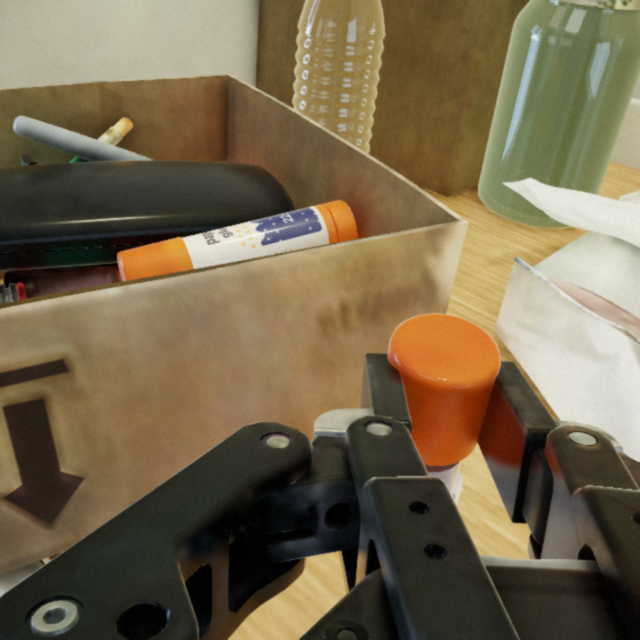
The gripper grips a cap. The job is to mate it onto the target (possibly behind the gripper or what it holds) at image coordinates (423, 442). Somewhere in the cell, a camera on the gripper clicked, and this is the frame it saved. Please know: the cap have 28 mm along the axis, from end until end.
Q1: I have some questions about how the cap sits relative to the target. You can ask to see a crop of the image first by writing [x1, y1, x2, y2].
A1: [310, 320, 510, 520]
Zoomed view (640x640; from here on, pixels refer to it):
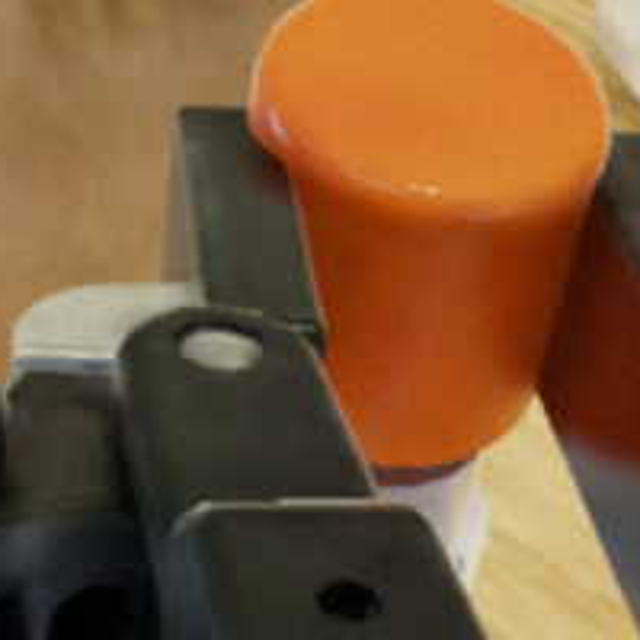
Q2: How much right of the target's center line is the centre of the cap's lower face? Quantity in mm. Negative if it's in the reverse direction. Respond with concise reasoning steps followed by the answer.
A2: Bottom at (375, 338), target at (364, 390)
Gap along the axis ≈ 5.9 mm
Pushed straight on, it lands at (362, 390)
Its miss has a component of 1.1 px left
Scale that way ≈ 12.32 px/mm
Offset = 1.1 / 12.32 = 0.1 mm
Answer: -0.1
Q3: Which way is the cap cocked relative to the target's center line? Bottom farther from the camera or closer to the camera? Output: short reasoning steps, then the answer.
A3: Bottom at (375, 338)
20 mm back along its center line: (418, 160)
If it were straight, that would be at (422, 144)
The difference has a component of 15.5 px closer to the camera
At about 7.83 px/mm, that's 15.5 / 7.83 = 2.0 mm
Its tail end leans asin(2.0 / 20) = 6° that way, so its bottom points farther from the camera
Answer: farther
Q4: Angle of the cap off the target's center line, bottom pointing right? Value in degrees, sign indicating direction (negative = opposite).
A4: 0
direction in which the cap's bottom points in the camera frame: [-0.06, 0.77, 0.64]
